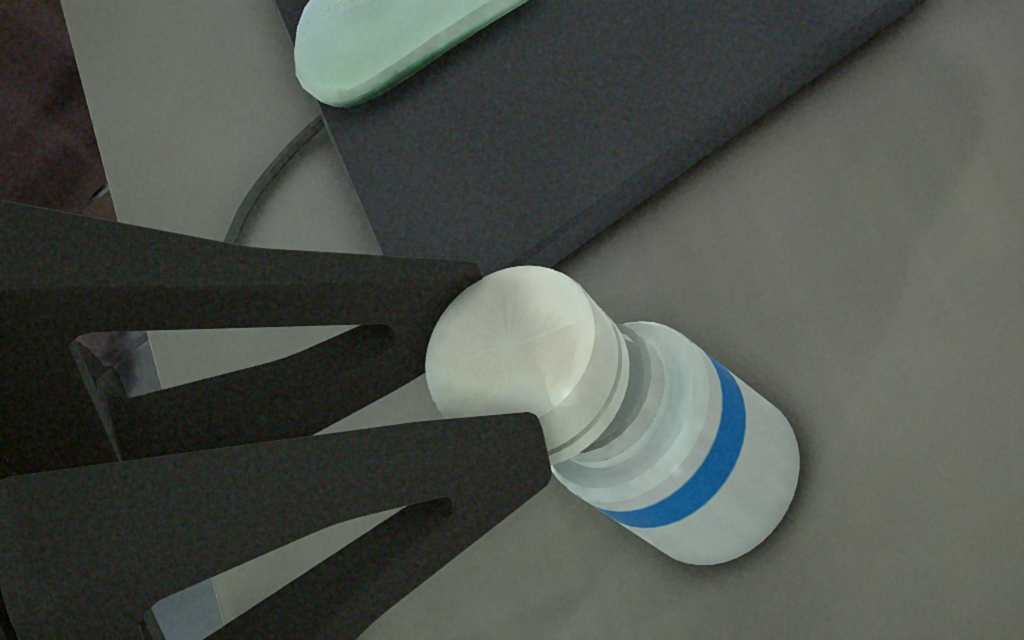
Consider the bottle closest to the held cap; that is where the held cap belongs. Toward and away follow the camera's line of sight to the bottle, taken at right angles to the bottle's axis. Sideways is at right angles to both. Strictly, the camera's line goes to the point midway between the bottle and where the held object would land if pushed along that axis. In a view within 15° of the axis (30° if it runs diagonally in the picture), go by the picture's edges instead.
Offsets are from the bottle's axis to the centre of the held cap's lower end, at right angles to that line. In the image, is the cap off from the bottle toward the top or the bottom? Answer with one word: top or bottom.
bottom
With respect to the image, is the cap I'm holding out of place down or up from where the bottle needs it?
down
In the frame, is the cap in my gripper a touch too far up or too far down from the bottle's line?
down
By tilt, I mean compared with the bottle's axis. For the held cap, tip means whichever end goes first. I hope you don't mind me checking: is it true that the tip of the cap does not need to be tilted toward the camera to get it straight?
No
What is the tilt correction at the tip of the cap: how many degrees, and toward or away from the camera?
7° toward the camera
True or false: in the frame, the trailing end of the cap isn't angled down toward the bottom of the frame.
True
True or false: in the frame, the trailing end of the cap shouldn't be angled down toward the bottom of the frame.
False
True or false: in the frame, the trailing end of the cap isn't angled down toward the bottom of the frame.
True
